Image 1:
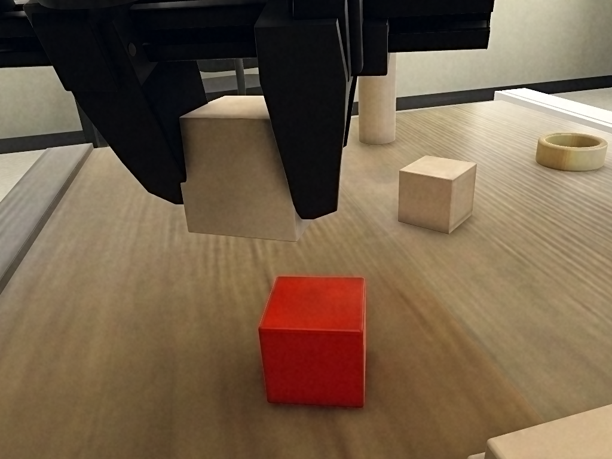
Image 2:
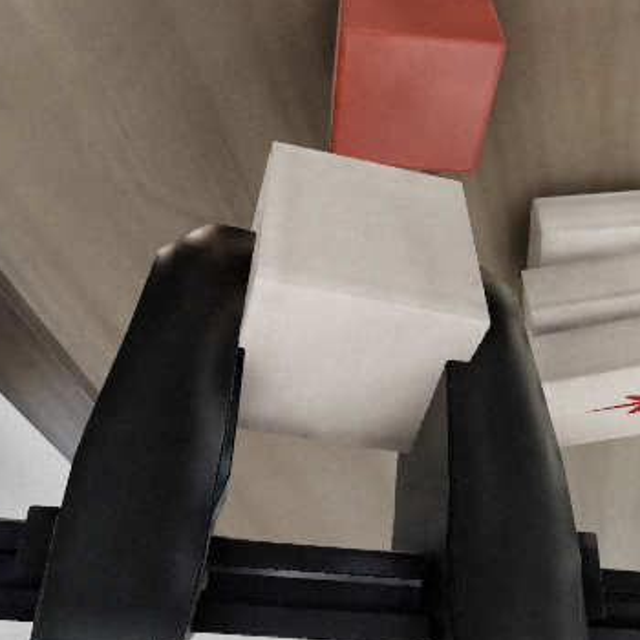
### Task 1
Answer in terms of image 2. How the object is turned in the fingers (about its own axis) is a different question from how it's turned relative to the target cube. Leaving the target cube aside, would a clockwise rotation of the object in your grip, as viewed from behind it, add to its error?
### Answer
Yes
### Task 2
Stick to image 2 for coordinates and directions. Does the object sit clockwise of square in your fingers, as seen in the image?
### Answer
Yes
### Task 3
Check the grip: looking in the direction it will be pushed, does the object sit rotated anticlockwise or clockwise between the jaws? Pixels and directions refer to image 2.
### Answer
It sits rotated clockwise between the jaws.
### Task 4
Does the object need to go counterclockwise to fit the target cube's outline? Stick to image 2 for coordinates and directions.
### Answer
Yes
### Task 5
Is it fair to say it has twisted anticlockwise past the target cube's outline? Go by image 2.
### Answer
No
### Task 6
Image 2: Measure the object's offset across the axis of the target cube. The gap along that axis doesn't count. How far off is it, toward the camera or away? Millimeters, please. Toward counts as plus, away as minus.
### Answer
-3.4 mm
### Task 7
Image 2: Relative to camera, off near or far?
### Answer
Far
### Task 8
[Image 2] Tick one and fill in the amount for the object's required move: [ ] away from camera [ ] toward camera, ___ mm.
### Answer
Toward camera, 3.4 mm
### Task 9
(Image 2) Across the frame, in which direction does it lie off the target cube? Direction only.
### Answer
left
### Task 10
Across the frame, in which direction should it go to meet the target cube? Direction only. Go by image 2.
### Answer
right
